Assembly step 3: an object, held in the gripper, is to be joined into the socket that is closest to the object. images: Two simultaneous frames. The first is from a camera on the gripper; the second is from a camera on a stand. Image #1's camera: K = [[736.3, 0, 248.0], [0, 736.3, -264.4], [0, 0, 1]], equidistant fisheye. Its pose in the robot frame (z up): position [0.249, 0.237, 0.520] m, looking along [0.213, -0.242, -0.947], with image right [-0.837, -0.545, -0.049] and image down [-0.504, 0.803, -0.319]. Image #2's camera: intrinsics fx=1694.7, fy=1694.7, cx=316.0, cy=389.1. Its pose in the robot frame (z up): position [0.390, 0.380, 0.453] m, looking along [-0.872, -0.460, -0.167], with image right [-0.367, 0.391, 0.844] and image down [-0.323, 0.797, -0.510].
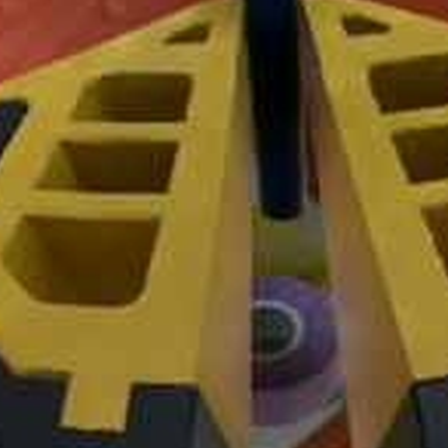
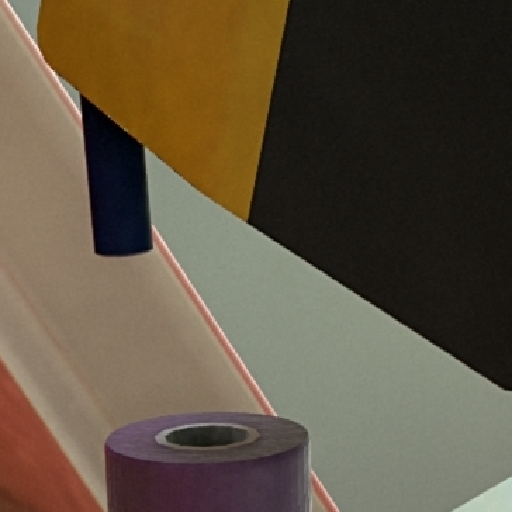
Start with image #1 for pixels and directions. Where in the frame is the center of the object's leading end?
(282, 207)
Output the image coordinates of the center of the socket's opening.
(264, 329)
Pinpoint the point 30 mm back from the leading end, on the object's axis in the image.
(272, 49)
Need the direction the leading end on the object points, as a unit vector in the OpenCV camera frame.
[0.06, 0.98, 0.17]
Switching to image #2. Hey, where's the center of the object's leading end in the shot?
(124, 254)
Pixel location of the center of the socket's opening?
(207, 436)
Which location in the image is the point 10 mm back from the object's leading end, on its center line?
(116, 169)
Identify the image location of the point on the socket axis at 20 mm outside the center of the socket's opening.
(201, 267)
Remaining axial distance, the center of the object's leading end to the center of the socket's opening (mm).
20.9 mm
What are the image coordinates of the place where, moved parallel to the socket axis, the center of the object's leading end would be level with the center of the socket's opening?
(132, 427)
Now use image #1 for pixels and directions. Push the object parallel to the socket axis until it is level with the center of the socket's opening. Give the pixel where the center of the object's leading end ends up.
(290, 282)
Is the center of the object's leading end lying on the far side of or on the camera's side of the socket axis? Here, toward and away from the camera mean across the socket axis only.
far side
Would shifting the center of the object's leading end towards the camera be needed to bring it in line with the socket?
yes
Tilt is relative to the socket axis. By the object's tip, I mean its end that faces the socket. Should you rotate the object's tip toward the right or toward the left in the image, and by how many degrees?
Toward the right, 2°
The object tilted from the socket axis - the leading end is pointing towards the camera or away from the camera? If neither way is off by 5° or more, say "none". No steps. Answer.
none
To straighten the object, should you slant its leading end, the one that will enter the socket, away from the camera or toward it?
away
